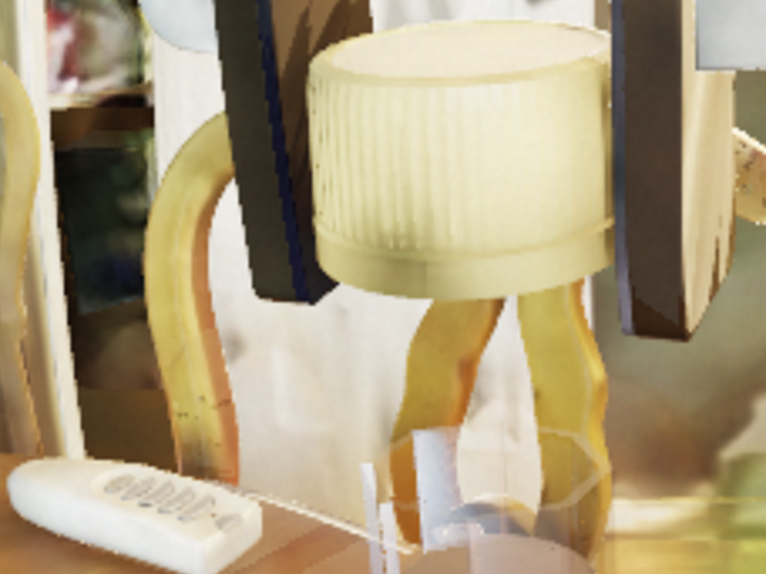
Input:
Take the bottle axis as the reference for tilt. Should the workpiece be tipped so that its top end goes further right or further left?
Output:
right
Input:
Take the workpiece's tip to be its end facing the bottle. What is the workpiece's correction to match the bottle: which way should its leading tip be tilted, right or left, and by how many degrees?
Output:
Left, 2.5 degrees
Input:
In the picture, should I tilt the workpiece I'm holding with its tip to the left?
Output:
Yes
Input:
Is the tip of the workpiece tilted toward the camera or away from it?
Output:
away
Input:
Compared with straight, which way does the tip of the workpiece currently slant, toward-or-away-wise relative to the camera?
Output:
Away from the camera
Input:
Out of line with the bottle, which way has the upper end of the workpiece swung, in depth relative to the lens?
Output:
Toward the lens
